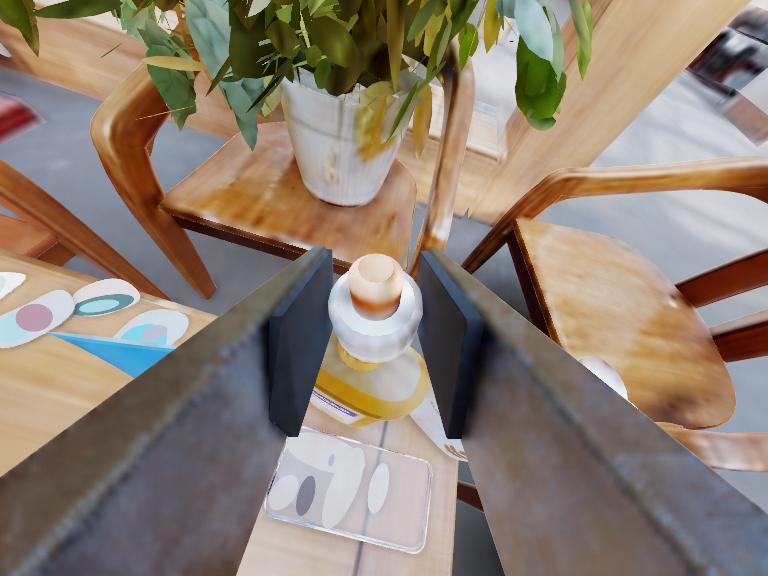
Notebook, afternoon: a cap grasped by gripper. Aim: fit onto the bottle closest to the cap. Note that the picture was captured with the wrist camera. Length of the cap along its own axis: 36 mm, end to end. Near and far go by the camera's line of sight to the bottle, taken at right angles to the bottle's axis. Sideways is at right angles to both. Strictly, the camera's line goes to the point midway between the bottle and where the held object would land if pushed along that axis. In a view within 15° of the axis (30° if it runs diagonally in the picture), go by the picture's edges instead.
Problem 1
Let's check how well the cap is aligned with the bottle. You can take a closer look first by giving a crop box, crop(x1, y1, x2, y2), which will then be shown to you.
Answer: crop(290, 240, 440, 390)
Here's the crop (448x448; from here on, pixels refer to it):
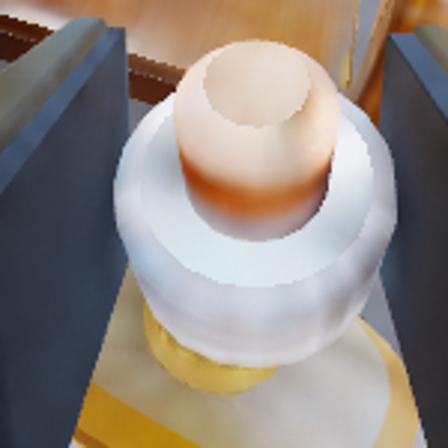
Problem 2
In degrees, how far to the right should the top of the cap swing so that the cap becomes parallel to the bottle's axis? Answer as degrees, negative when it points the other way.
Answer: 10
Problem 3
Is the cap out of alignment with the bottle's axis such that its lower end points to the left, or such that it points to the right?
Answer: right
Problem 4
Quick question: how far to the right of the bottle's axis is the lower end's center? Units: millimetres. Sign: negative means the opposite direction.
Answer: 0.5
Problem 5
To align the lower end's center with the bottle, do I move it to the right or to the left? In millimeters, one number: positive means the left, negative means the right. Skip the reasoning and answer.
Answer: 0.5
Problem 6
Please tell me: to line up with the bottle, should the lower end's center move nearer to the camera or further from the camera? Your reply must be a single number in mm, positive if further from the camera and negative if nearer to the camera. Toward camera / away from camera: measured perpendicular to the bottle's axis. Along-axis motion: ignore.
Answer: 0.1
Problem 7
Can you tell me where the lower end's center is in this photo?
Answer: [257, 246]
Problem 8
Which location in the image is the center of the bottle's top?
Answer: [236, 281]
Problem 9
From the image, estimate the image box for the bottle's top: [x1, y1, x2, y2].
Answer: [149, 203, 319, 369]
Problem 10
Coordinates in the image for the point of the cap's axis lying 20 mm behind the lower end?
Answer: [257, 171]
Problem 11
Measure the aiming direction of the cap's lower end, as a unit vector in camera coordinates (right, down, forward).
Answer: [-0.03, 0.51, 0.86]
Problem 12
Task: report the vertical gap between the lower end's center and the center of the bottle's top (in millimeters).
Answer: 14.6
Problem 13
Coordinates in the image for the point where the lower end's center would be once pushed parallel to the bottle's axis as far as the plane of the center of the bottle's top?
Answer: [239, 283]
